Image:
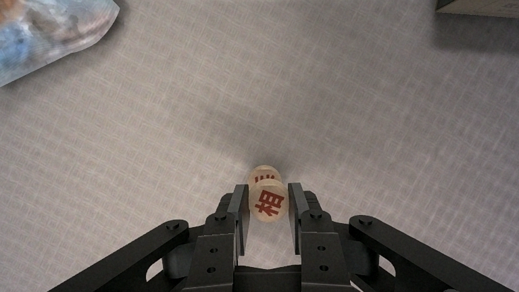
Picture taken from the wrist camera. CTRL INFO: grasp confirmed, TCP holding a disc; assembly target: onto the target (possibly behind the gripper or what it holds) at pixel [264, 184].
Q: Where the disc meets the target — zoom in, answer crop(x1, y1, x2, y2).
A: crop(240, 130, 340, 230)
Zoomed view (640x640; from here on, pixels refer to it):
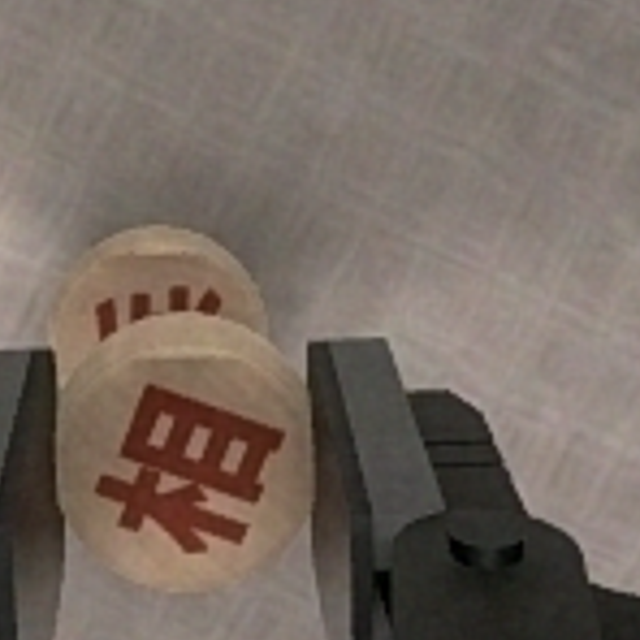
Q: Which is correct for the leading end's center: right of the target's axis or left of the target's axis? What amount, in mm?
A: right, 2.4 mm
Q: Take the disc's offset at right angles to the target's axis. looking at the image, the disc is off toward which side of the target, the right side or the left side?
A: the right side
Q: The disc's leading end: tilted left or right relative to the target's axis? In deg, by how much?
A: right, 1 degree
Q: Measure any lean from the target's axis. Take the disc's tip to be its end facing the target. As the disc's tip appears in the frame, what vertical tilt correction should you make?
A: Tip tilted down
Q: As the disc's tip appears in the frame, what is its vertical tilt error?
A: Tip tilted up
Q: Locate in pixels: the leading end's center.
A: (185, 426)
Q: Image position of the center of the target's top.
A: (158, 348)
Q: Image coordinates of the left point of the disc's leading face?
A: (59, 425)
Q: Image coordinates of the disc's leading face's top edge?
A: (185, 307)
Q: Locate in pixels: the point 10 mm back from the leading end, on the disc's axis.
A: (185, 471)
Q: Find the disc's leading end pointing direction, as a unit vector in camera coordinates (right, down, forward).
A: [0.03, -0.22, 0.98]
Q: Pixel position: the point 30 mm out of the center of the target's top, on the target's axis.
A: (159, 430)
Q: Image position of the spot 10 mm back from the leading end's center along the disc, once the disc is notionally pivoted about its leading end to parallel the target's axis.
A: (187, 460)
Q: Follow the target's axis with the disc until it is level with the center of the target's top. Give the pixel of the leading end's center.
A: (180, 348)
